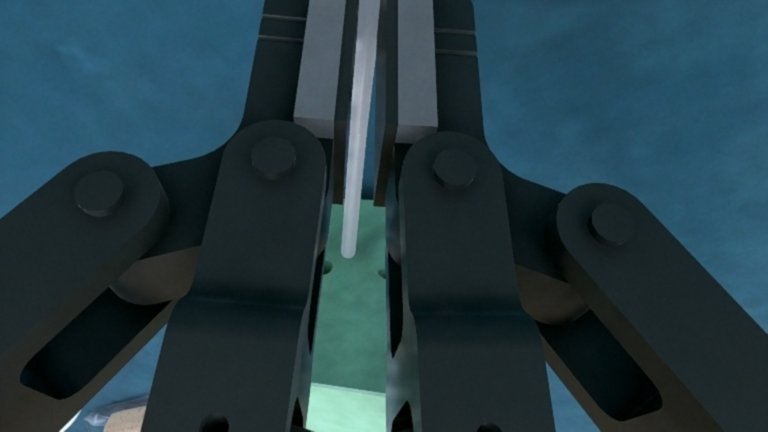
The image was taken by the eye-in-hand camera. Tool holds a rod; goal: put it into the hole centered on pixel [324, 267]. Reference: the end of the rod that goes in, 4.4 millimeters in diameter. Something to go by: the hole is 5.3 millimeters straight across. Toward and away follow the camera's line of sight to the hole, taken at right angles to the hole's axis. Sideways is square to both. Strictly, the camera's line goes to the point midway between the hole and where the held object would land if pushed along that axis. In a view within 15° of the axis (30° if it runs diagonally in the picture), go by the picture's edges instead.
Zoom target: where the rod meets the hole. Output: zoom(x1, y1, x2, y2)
zoom(270, 190, 400, 320)
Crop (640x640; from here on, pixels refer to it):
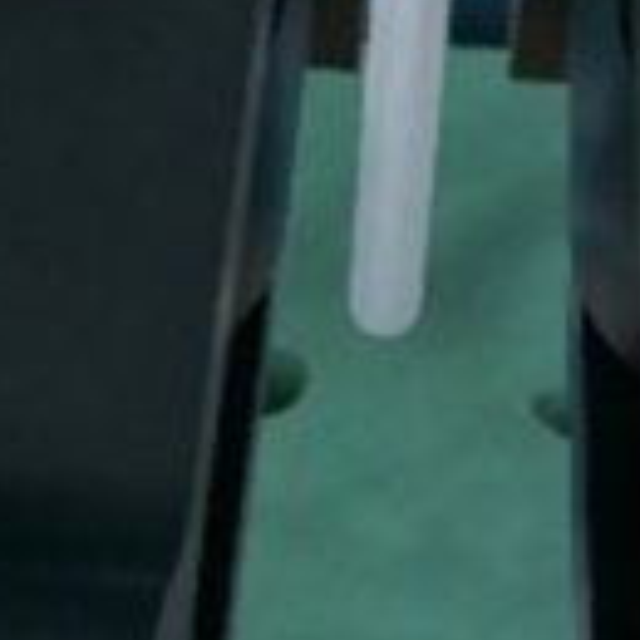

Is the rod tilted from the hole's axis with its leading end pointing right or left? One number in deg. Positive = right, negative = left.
-11

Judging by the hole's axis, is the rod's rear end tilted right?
Yes

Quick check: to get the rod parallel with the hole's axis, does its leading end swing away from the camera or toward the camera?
Toward

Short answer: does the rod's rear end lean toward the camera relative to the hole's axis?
Yes

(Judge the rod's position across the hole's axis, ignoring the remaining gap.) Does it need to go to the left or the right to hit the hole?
left

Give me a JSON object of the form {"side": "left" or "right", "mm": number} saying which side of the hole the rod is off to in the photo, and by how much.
{"side": "right", "mm": 8.5}

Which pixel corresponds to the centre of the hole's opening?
(267, 381)

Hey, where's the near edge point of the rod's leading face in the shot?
(395, 339)

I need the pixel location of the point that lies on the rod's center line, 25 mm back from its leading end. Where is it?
(402, 94)

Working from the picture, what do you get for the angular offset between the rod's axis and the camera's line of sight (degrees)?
28°

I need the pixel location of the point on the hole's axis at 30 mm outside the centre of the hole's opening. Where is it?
(132, 76)

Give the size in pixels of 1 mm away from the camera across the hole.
12.3

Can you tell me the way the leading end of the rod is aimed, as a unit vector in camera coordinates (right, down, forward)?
[-0.09, 0.53, 0.84]

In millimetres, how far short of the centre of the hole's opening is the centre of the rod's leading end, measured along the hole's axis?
3.7 mm

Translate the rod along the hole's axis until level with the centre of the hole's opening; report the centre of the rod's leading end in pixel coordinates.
(397, 343)
